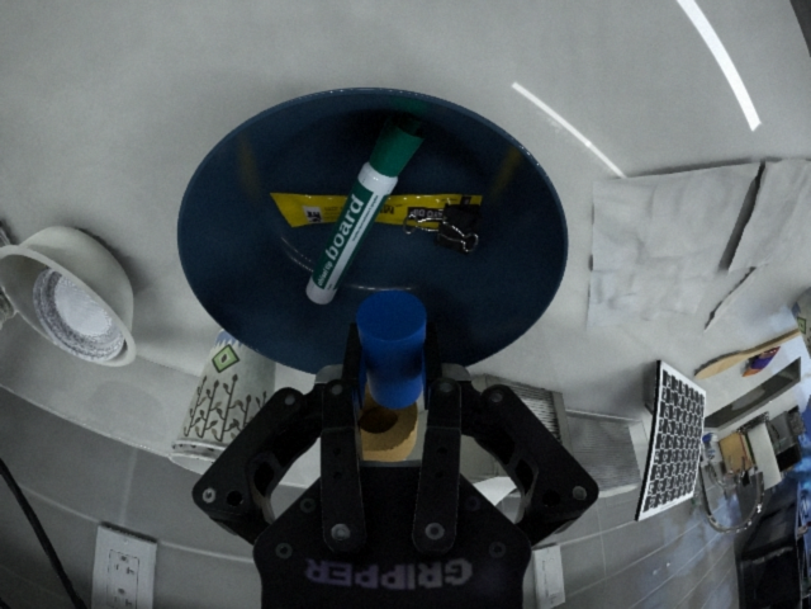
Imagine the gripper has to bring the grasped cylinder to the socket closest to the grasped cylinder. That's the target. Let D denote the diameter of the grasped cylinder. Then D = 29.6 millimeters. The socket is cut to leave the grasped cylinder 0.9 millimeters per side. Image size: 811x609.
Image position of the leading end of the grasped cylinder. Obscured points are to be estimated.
[395, 385]

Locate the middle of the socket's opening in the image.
[376, 411]

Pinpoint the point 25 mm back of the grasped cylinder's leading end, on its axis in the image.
[394, 360]

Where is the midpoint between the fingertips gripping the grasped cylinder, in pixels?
[393, 337]

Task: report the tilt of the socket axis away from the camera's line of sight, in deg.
22

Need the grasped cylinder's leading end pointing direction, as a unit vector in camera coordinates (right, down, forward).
[0.01, 0.68, 0.73]

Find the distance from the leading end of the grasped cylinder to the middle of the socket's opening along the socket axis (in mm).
47.5

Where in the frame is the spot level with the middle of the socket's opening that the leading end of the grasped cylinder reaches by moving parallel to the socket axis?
[397, 415]

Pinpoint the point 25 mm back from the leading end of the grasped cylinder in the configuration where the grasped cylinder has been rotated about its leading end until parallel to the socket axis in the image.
[394, 363]

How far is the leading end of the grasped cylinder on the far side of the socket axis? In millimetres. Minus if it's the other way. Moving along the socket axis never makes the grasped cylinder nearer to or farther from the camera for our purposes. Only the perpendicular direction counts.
-5.1

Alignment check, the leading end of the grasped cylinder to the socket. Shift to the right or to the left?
left

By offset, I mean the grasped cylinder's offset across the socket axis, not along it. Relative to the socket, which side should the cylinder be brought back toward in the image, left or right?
Left

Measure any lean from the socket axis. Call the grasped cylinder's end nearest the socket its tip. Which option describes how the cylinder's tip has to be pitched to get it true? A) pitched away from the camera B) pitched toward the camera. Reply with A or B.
A
